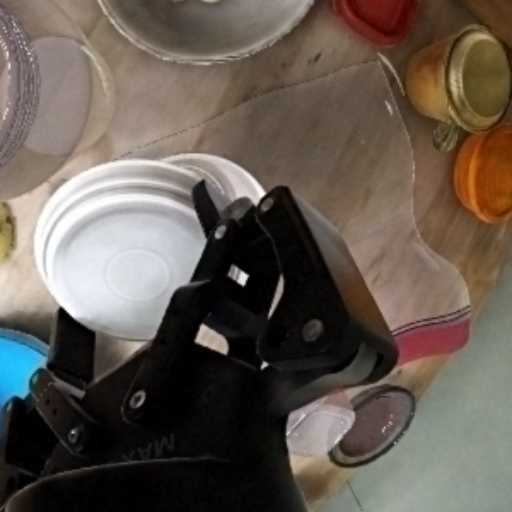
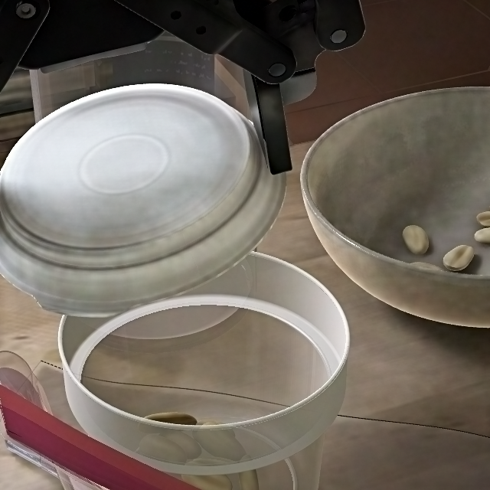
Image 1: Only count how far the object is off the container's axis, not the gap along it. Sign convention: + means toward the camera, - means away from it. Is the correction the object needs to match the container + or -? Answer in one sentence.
The correction is -.
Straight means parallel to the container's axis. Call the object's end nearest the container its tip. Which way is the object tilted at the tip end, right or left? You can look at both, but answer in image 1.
Right
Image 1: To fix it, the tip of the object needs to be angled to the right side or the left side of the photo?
It needs to be angled to the left side.
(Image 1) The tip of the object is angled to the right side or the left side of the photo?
It is angled to the right side.
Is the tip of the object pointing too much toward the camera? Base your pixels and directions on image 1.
Yes
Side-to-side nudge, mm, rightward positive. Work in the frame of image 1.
27.7 mm
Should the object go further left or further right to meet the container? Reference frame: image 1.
right
